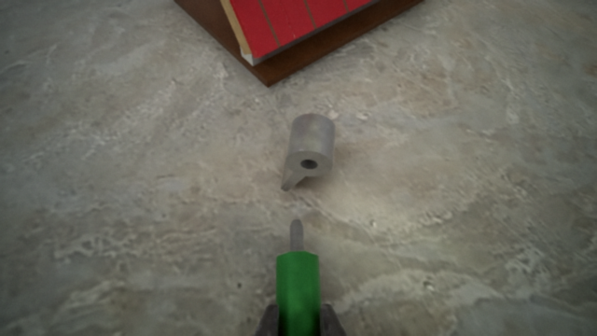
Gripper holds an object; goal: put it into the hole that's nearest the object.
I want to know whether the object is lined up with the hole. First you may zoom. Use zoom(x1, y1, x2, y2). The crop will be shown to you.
zoom(190, 146, 380, 336)
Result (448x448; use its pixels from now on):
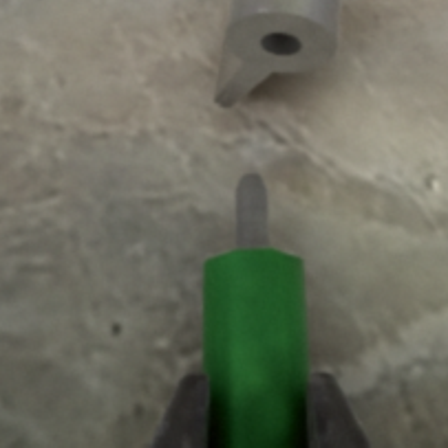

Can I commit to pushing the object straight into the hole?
Not yet. Tilt the object's back end 8.3° left, pivoting on its leading end. Move the object 2.1 mm right. Then push it straight in.

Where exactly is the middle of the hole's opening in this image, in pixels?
(281, 44)

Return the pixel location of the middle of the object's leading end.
(251, 176)

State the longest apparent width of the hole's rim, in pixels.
41

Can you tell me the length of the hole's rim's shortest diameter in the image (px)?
22

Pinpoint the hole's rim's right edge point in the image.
(301, 47)

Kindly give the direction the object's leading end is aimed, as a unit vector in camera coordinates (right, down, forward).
[-0.03, -0.85, 0.53]

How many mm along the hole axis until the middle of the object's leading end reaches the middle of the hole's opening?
24.3 mm

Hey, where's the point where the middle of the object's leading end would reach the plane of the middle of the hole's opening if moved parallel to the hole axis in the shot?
(268, 44)

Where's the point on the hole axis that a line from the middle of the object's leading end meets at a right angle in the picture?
(265, 176)
